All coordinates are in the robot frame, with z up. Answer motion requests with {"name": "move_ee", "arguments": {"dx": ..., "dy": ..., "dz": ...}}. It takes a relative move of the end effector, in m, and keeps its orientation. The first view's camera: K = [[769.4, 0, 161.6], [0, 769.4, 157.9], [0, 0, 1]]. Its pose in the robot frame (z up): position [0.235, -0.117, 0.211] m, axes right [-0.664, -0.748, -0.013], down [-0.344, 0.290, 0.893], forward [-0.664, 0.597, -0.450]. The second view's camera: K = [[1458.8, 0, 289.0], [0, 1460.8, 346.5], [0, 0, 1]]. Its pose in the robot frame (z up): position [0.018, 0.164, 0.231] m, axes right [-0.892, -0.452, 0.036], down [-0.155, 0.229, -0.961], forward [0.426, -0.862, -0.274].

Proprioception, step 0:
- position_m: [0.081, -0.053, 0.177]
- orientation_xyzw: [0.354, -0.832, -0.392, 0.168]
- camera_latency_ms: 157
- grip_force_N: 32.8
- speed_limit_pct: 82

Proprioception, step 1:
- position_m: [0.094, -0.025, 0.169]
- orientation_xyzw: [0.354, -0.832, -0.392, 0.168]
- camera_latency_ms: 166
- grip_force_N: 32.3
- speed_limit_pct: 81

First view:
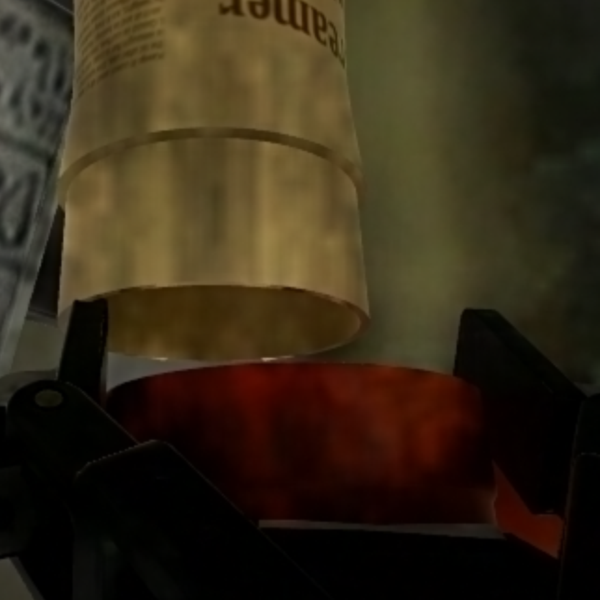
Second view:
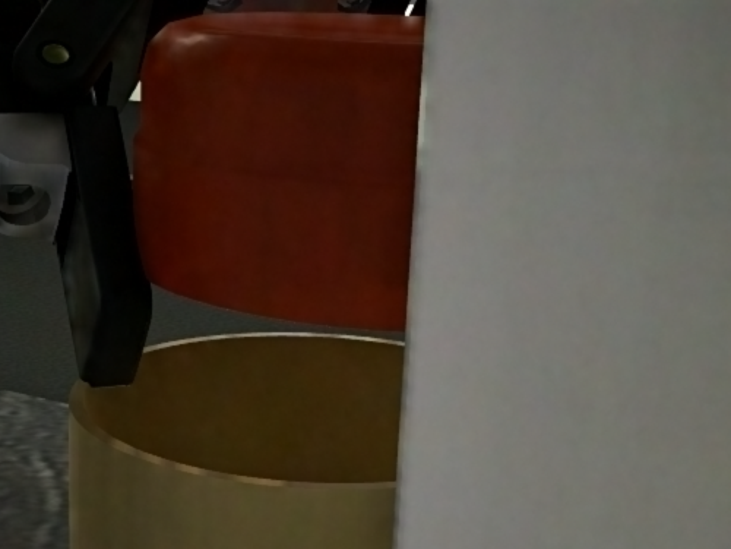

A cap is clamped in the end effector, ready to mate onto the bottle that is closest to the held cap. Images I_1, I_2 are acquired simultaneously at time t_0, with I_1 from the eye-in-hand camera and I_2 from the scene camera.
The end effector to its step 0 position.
{"name": "move_ee", "arguments": {"dx": -0.013, "dy": -0.028, "dz": 0.008}}

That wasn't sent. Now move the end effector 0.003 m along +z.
{"name": "move_ee", "arguments": {"dx": 0.000, "dy": 0.000, "dz": 0.003}}
